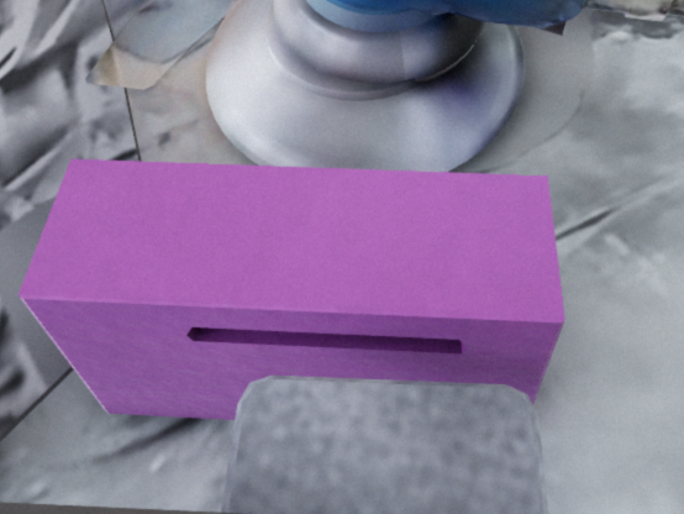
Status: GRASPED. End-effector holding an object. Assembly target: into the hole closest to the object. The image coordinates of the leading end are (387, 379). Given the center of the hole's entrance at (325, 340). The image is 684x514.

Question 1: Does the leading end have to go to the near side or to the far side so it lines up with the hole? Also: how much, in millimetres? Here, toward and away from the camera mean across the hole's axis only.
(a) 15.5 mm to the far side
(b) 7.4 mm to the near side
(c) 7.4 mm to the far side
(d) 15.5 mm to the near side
c
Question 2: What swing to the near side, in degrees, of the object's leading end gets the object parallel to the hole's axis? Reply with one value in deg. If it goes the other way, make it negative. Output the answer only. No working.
2
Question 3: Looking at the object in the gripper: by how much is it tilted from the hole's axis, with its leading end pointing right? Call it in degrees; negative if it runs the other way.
-1
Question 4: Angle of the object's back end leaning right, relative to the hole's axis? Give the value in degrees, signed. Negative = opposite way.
1
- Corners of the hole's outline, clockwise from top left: (182, 326), (467, 340), (465, 354), (189, 340)
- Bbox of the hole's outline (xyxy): [182, 326, 467, 354]
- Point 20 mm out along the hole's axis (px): (316, 437)
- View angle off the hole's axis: 68 degrees
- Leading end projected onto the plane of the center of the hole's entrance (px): (389, 330)
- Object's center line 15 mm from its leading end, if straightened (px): (384, 459)
